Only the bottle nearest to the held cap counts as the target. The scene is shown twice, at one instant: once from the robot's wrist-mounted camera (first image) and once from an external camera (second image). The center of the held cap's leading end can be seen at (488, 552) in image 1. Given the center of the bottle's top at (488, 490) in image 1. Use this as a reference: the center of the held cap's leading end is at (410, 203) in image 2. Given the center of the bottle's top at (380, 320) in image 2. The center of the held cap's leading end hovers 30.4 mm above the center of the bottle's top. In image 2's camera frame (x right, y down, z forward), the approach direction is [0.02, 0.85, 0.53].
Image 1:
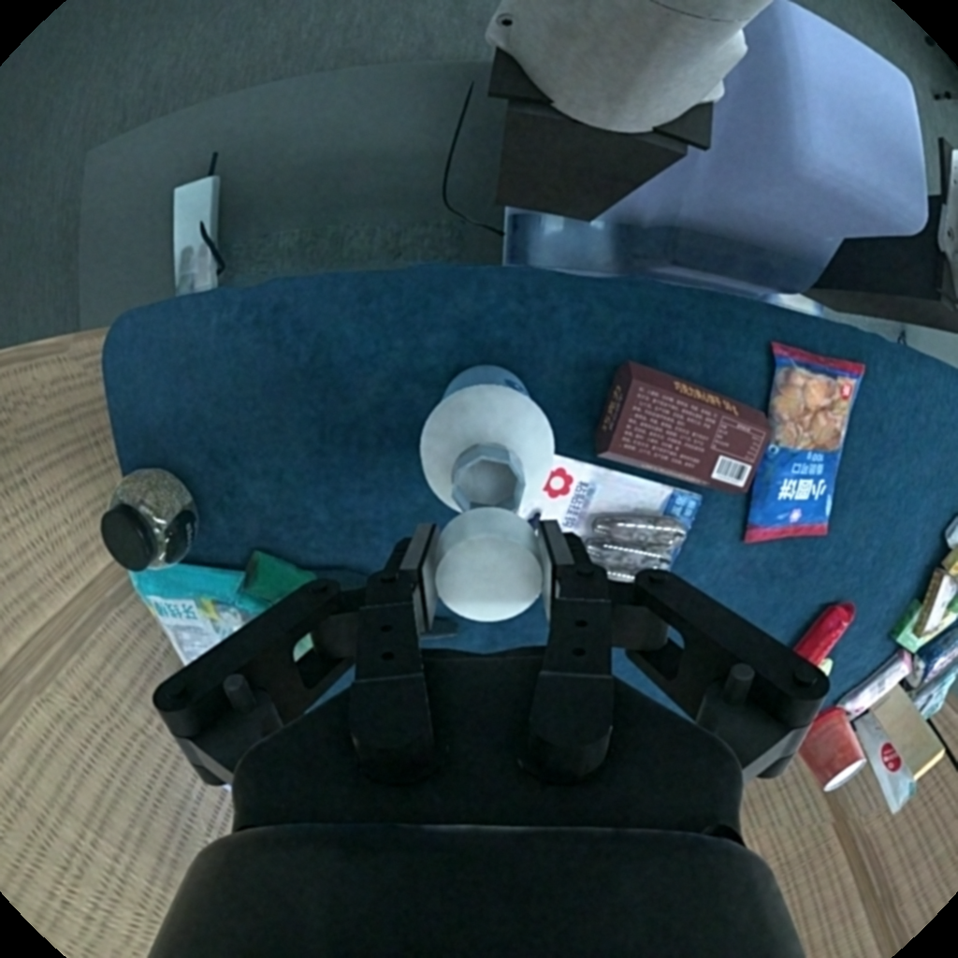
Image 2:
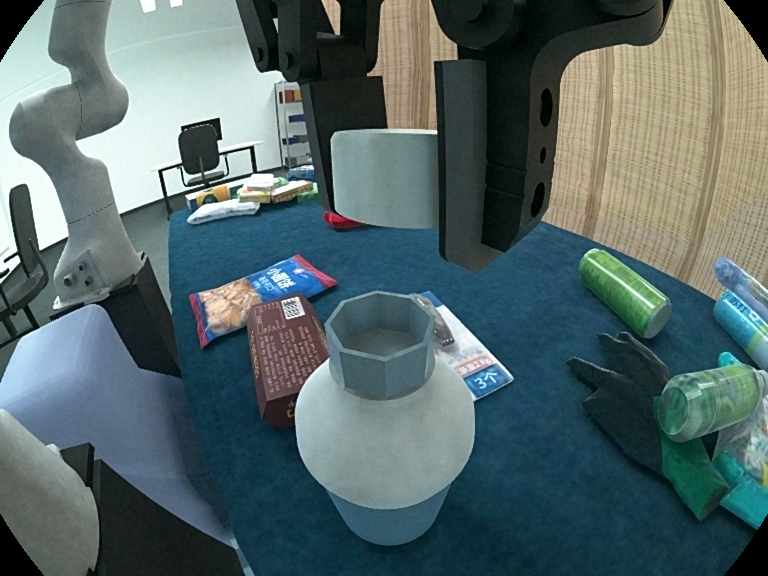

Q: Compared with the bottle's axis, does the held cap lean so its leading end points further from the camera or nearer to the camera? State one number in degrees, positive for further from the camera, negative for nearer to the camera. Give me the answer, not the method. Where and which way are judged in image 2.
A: -1
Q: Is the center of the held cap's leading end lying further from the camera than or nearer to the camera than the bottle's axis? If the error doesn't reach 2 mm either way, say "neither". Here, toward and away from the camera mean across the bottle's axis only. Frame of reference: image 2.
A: further
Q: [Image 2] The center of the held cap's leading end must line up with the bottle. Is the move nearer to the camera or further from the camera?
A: nearer
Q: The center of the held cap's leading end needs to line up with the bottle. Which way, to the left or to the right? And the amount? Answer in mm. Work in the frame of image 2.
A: 7.7 mm left
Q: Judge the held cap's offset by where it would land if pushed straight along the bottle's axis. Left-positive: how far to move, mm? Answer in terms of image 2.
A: 7.7 mm
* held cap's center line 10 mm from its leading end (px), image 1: (488, 569)
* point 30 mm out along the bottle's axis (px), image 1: (488, 526)
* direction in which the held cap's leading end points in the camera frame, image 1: [0.00, -0.41, 0.91]
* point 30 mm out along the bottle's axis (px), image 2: (377, 213)
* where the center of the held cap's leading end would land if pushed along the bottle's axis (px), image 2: (408, 306)
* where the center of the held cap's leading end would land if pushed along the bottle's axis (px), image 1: (487, 513)
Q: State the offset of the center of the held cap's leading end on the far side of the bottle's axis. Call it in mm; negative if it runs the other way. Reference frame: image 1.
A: 10.0
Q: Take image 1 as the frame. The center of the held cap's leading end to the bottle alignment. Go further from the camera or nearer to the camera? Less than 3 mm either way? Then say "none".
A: nearer
